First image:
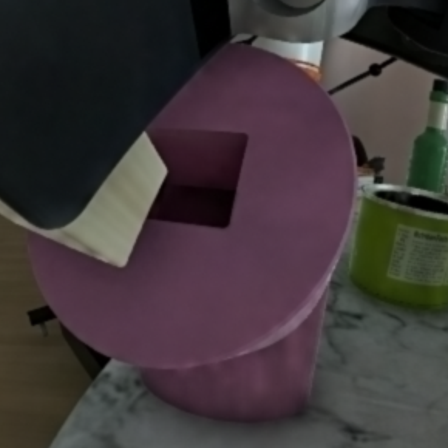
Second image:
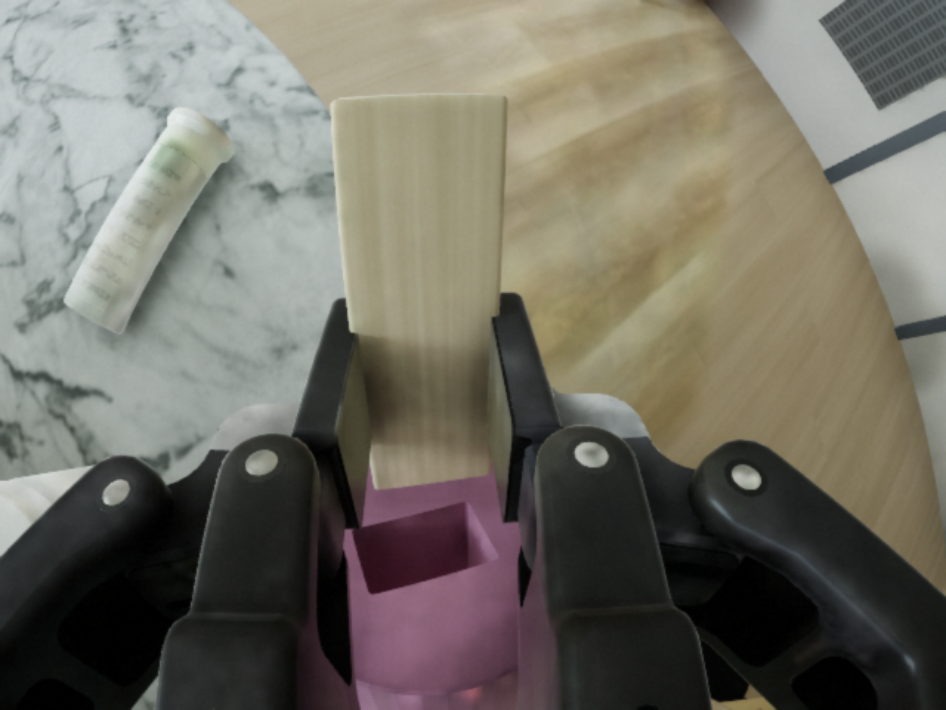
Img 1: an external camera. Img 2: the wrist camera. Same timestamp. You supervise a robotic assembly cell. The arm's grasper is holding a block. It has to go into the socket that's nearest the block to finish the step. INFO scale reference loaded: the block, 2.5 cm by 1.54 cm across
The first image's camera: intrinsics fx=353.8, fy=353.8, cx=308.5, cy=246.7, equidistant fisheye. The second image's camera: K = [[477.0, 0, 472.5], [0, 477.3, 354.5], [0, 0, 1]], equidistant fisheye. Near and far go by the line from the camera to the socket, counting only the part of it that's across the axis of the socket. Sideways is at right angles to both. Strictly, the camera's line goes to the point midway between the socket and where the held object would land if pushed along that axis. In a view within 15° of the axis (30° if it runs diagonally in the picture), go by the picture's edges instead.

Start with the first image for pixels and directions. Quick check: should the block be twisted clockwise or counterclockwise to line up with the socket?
counterclockwise
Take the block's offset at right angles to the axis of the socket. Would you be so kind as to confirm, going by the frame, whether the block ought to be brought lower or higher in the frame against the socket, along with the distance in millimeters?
Higher, 13 mm
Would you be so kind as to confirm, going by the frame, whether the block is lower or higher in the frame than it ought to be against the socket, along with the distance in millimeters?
Lower, 13 mm
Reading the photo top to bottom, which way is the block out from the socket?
Toward the bottom
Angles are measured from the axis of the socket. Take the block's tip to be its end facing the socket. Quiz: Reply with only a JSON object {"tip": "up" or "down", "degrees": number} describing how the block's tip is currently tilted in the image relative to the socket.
{"tip": "down", "degrees": 4}
